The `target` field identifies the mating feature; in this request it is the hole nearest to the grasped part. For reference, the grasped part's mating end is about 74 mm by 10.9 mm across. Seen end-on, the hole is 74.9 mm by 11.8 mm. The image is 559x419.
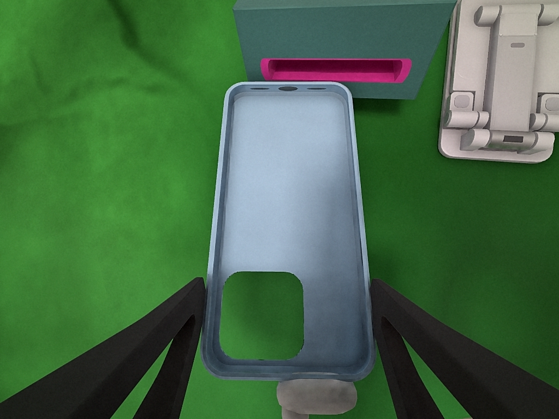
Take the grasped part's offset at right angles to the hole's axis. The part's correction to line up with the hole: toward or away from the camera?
Toward
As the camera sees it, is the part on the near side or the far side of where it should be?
the far side
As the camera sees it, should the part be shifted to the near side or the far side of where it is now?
the near side
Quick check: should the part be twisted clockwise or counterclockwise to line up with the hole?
counterclockwise
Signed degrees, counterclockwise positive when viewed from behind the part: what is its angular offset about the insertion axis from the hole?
-6
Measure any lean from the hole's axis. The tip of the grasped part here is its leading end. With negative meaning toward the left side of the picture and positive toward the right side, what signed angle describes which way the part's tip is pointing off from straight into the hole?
-11°
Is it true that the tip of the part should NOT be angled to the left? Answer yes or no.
yes
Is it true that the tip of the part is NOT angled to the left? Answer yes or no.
no
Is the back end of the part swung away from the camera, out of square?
Yes
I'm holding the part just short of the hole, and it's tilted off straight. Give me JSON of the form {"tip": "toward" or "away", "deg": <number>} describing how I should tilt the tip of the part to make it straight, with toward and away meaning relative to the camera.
{"tip": "away", "deg": 11}
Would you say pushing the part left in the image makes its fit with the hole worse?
Yes
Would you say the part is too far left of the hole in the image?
Yes
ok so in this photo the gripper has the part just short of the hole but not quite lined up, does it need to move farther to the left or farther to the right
farther to the right
